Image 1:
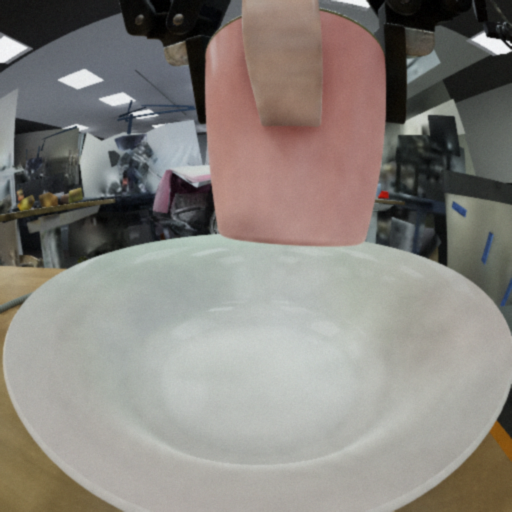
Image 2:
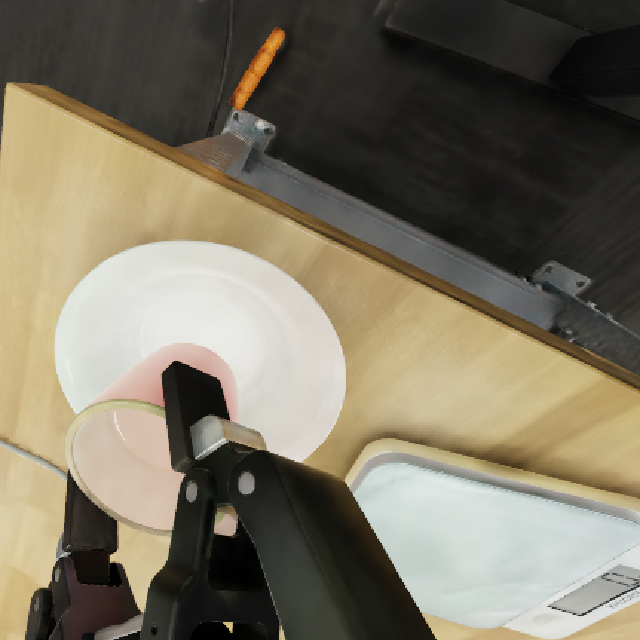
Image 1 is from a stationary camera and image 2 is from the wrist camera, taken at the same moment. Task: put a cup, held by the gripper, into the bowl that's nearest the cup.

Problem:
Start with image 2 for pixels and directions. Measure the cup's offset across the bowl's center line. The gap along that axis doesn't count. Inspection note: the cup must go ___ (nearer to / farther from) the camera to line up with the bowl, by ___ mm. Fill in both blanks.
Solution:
Farther from, 11.3 mm
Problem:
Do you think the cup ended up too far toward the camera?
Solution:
Yes
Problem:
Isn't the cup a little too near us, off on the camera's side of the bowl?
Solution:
Yes
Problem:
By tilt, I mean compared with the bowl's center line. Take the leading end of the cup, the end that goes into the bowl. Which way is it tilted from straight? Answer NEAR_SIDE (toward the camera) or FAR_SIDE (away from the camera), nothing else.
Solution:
FAR_SIDE
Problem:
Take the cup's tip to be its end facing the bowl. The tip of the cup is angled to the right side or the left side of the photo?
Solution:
It is angled to the right side.
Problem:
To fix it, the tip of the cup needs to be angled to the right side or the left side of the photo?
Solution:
It needs to be angled to the left side.
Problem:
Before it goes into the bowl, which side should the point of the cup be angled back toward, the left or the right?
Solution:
It should be angled back toward the left.
